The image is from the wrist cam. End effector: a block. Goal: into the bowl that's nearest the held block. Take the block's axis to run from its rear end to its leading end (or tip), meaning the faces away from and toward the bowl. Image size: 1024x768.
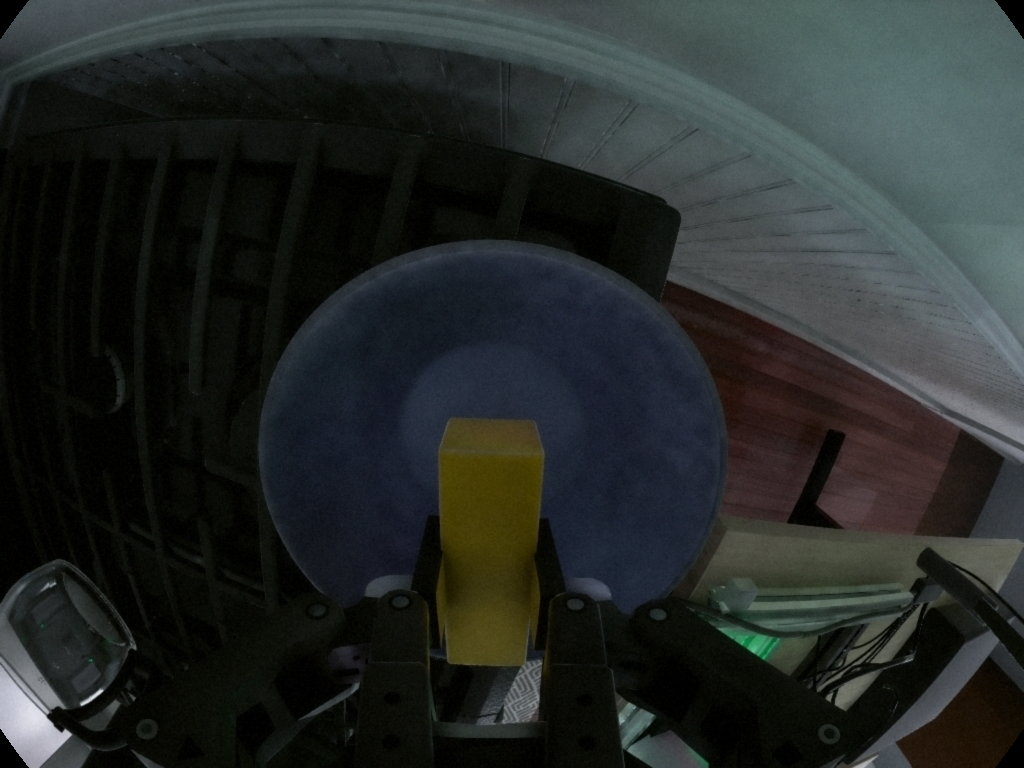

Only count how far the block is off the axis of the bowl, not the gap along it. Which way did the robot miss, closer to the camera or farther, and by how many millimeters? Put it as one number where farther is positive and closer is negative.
+8.6 mm
